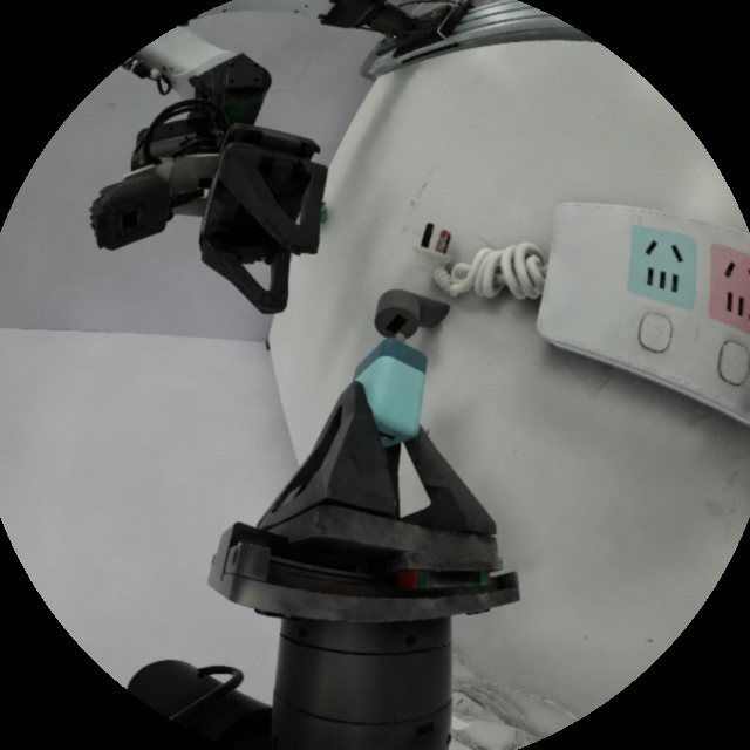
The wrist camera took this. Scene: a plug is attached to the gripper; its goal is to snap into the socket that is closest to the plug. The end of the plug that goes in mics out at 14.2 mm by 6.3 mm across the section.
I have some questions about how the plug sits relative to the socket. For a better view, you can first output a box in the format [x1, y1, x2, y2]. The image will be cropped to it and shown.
[330, 260, 500, 430]
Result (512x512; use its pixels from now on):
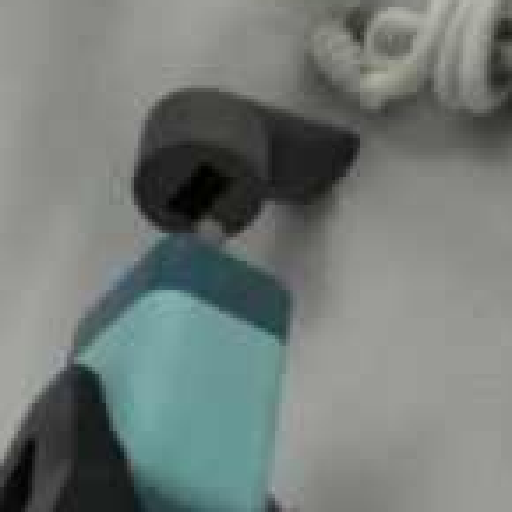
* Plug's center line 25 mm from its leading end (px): (172, 346)
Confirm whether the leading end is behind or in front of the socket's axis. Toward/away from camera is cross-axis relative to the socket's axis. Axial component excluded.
In front
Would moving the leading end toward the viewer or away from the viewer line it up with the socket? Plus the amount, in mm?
Away, 9.8 mm
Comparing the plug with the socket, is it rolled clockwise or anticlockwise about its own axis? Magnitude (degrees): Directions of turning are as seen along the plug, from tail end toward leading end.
Anticlockwise, 2°
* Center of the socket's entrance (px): (198, 193)
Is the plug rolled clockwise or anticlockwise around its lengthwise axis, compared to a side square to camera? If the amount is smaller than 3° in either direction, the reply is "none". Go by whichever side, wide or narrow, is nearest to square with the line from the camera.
Clockwise
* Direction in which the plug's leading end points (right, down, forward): [0.20, -0.83, 0.52]
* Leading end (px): (195, 239)
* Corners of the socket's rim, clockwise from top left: (204, 162), (235, 180), (193, 222), (163, 206)
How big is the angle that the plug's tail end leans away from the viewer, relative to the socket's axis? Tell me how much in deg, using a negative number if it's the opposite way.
6
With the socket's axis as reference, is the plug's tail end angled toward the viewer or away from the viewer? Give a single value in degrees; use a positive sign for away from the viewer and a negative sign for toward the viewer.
6
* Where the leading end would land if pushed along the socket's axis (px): (202, 159)
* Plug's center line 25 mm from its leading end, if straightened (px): (185, 338)
